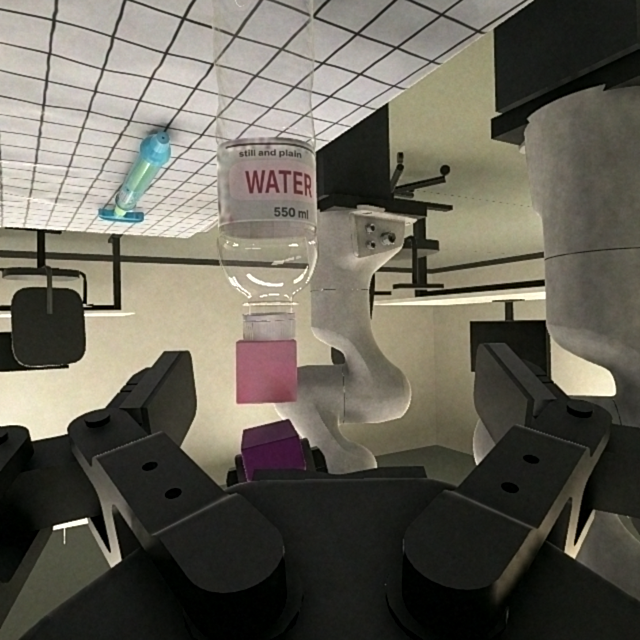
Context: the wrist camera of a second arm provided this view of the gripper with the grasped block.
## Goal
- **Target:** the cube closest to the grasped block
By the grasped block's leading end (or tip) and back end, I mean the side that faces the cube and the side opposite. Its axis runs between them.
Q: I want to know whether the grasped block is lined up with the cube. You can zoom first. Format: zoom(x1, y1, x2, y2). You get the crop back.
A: zoom(200, 390, 310, 500)
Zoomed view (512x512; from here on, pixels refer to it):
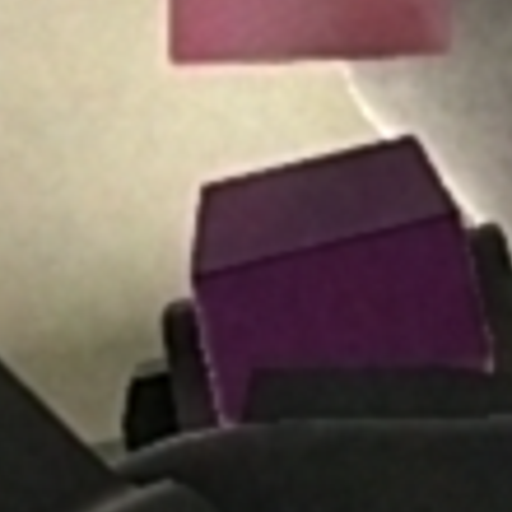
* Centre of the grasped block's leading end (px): [315, 195]
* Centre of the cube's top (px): [309, 41]
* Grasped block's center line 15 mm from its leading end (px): [340, 313]
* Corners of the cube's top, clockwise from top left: [179, 26], [436, 16], [455, 58], [164, 71]
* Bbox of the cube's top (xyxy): [164, 16, 455, 71]
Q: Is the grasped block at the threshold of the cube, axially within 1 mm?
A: No
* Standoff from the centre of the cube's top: 19.1 mm
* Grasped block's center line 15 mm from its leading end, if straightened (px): [318, 315]
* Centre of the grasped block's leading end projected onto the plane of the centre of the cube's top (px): [311, 42]
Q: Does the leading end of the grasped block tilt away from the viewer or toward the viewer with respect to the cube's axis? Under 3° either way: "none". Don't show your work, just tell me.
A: none
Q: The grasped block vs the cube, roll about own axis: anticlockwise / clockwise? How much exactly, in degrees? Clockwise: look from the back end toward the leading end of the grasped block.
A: 2° clockwise
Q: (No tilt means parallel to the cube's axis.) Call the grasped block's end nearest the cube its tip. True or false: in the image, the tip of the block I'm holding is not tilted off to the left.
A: False
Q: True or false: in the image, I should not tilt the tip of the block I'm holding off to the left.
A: True
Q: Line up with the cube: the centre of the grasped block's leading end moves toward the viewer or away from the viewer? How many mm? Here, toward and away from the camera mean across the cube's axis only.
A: Unclear from this view: somewhere between 12.0 mm toward and 4.0 mm away. A closer look or another angle would help.
